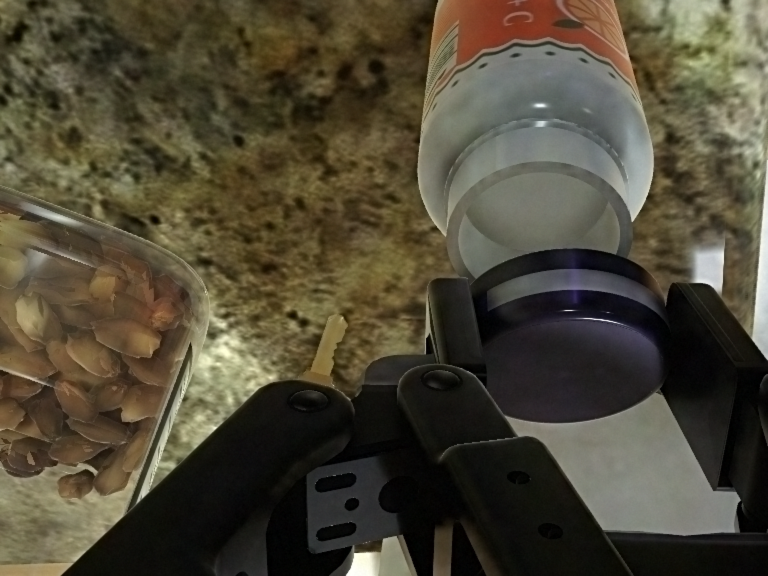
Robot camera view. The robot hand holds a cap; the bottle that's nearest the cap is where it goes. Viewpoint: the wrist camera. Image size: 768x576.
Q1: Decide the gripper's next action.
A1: Tilt the cap's tail end 13° nearer to the camera, pivoting on its leading end. Move the cap 3 mm to the left and 12 mm nearer to the camera. Then guide it straight on.
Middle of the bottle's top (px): (538, 240)
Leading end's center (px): (558, 311)
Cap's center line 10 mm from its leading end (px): (562, 354)
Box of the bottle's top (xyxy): [445, 160, 632, 310]
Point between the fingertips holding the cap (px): (561, 323)
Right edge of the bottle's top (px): (633, 232)
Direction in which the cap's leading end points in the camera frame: [0.04, -0.79, 0.61]
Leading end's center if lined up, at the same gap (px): (539, 264)
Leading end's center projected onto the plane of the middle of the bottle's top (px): (556, 287)
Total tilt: 13°
